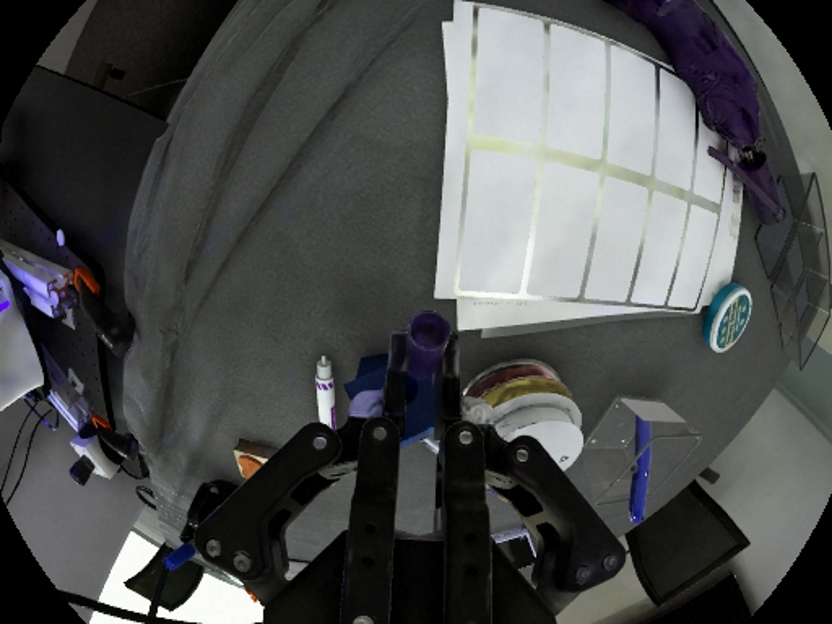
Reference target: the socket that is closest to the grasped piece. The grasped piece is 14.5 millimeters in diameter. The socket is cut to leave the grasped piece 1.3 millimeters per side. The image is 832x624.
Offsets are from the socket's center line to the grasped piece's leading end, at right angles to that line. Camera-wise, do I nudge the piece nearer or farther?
nearer

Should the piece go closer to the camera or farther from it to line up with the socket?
Closer

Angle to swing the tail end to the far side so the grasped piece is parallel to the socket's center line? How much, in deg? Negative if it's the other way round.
8

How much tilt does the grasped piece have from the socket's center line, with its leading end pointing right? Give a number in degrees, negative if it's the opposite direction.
1
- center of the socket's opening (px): (402, 388)
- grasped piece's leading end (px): (420, 364)
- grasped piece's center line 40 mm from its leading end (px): (427, 335)
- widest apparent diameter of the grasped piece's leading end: 32 px
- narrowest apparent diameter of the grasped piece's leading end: 30 px
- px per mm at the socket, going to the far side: 1.8

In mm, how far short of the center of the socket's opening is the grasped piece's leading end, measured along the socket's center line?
Hard to tell at this size: roughly 20 to 37 mm. A closer look would help.
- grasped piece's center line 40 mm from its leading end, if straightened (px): (434, 320)
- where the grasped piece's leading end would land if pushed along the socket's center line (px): (414, 383)
